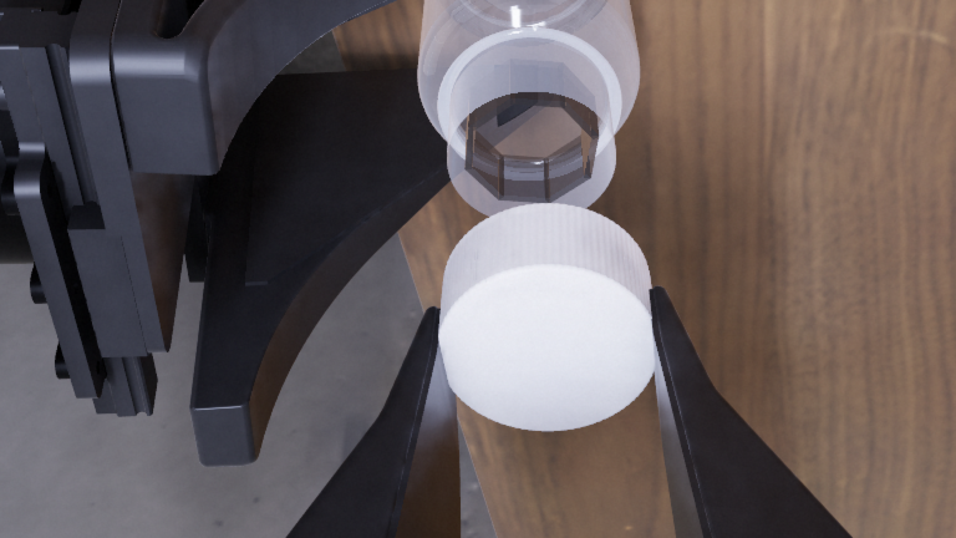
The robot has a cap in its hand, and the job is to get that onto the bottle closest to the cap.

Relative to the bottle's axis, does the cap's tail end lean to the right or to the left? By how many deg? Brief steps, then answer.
Leading end at [546, 288]
10 mm back along its center line: [546, 324]
If it were straight, that would be at [548, 329]
The difference has a component of 1.3 px to the left
At about 5.82 px/mm, that's 1.3 / 5.82 = 0.2 mm
Its tail end leans asin(0.2 / 10) = 1° that way, so its leading end points to the right
=> 1° left
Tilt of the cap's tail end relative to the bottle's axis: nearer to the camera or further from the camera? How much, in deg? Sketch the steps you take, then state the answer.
If it were straight, the cap would be seen about 45° from end-on
It's seen about 38° from end-on
Its tail end leans 45 - 38 = 7° nearer to the camera, so its leading end points further from the camera
=> 7° nearer
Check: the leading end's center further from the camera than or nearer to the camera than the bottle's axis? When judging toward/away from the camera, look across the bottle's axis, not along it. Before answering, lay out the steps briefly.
Leading end at [546, 288], bottle at [531, 153]
Gap along the axis ≈ 25.9 mm
Pushed straight on, it lands at [541, 194]
Its miss has a component of 41.6 px further from the camera
Scale that way ≈ 4.03 px/mm
Offset = 41.6 / 4.03 = 10.3 mm
=> further
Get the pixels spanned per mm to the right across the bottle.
5.3
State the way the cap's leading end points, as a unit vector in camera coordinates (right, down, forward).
[0.04, -0.61, 0.79]
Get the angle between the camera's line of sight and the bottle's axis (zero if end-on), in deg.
38
